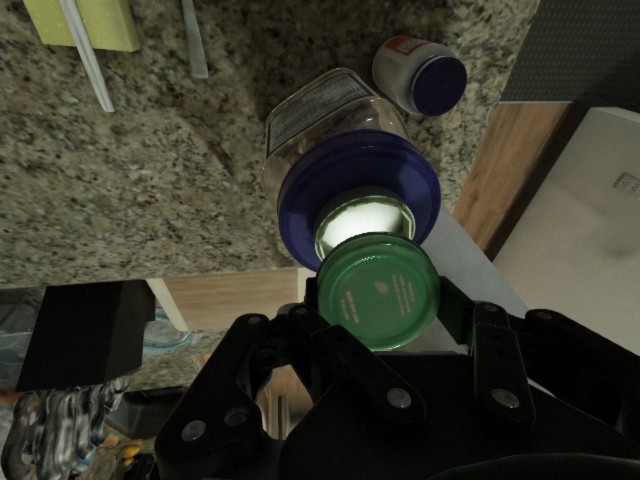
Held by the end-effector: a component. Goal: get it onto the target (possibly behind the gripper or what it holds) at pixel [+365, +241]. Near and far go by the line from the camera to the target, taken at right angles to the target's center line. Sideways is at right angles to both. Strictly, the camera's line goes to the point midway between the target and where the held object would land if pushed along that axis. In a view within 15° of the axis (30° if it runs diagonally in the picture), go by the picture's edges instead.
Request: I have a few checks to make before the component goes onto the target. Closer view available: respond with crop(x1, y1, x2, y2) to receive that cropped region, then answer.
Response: crop(240, 140, 480, 380)
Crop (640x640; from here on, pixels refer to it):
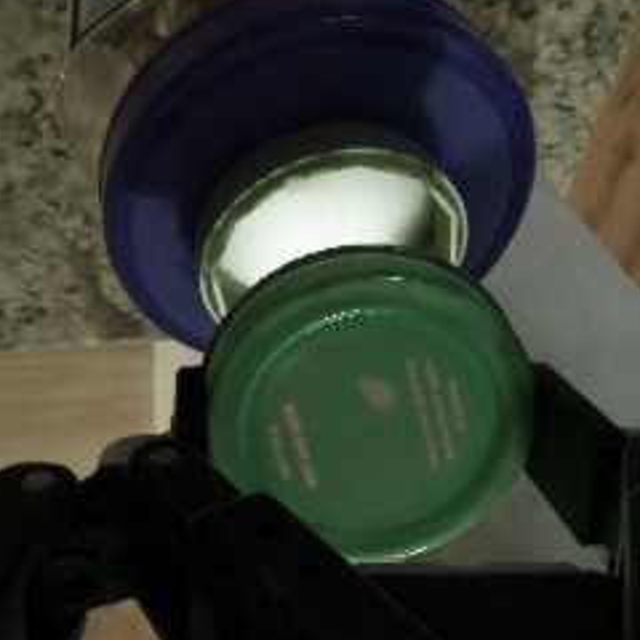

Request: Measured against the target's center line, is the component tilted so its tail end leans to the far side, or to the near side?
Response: near side

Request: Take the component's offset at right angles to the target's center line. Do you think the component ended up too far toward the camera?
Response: No

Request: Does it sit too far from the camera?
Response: Yes.
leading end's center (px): (358, 395)
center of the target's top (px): (335, 269)
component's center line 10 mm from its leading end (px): (366, 418)
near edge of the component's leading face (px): (304, 253)
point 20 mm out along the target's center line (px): (356, 326)
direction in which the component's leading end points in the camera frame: [0.00, -0.33, 0.94]
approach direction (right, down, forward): [-0.12, -0.65, 0.75]
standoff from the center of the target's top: 31.1 mm
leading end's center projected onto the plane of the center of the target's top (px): (325, 300)
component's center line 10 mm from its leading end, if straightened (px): (370, 431)
